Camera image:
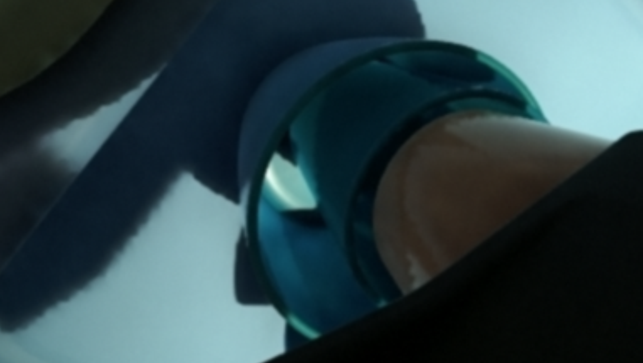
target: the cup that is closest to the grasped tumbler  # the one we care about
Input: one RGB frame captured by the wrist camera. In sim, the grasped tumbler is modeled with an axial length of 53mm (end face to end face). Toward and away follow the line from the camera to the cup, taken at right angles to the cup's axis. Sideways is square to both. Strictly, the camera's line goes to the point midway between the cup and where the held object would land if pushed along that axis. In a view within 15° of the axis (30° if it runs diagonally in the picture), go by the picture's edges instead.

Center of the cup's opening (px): [466, 212]
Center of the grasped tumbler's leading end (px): [461, 202]
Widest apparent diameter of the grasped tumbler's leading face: 197 px
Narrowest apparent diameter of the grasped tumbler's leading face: 159 px
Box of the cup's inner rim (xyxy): [354, 98, 562, 318]
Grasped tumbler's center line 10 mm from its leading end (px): [494, 226]
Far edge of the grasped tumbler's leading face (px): [520, 248]
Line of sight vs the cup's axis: 36 degrees
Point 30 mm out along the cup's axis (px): [573, 296]
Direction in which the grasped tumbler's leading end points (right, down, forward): [-0.50, -0.26, 0.83]
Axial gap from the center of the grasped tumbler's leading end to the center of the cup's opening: 3.9 mm
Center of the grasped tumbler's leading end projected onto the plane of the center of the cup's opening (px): [450, 194]
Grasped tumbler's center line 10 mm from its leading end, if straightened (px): [493, 226]
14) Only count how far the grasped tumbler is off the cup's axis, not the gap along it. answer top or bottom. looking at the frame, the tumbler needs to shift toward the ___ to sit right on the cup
bottom
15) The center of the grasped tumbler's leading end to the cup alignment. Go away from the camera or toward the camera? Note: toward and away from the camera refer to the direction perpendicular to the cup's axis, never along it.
Away
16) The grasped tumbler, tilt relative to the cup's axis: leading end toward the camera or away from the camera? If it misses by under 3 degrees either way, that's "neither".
neither
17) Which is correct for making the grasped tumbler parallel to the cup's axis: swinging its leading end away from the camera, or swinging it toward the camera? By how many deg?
Away, 1 degree
